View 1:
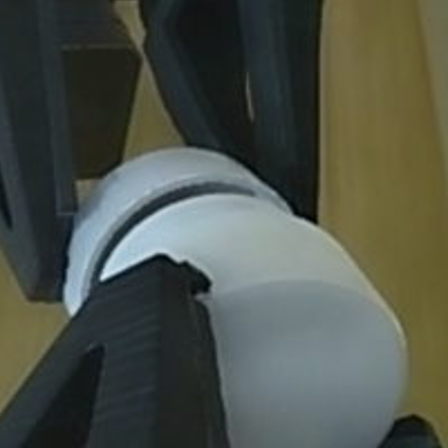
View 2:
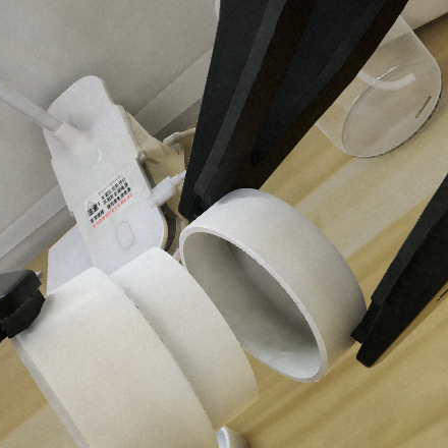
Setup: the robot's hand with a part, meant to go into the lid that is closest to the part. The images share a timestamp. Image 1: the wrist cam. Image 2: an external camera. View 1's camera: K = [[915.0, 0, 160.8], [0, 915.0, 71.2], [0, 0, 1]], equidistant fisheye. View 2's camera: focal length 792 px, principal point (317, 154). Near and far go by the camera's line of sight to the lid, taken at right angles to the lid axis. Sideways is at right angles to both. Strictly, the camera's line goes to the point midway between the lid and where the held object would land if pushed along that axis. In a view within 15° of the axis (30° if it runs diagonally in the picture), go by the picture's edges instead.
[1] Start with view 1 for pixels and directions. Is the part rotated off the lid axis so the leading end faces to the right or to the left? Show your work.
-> Leading end at (209, 296)
20 mm back along its center line: (255, 391)
If it were straight, that would be at (282, 379)
The difference has a component of 28.6 px to the left
At about 9.2 px/mm, that's 28.6 / 9.2 = 3.1 mm
Its tail end leans asin(3.1 / 20) = 9° that way, so its leading end points to the right
So: right

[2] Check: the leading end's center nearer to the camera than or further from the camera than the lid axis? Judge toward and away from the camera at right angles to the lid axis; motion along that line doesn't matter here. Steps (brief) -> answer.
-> View 1: leading end at (209, 296), lid at (196, 286)
View 2: leading end at (201, 324), lid at (248, 306)
Let g be the gap along the axis, d the offset away from view 1's camera, and s the offset to the right in view 1
s ≈ 0.5 mm
In view 1 it looks 2.0 mm out along the axis: 0.6 g + 0.8 d = 2.0
In view 2 it looks 7.2 mm out along the axis: 0.93 g + 0.2 d - 0.3 s = 7.2
Solving: g = 8.8 mm, d = -4.1 mm
So: nearer
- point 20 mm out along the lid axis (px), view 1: (260, 362)
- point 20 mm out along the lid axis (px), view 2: (158, 392)
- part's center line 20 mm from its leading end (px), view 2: (90, 404)
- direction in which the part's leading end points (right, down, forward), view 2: [0.75, -0.49, 0.43]
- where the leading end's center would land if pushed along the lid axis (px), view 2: (240, 288)
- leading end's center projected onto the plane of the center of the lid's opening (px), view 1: (184, 266)

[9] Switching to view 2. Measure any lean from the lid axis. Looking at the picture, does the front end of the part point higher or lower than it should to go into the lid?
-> lower

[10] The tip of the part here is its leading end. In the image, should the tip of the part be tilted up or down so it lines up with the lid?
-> up

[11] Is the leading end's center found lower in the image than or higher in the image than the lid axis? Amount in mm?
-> higher, 3.1 mm

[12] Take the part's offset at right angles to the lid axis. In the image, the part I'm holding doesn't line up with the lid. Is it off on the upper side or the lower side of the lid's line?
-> upper
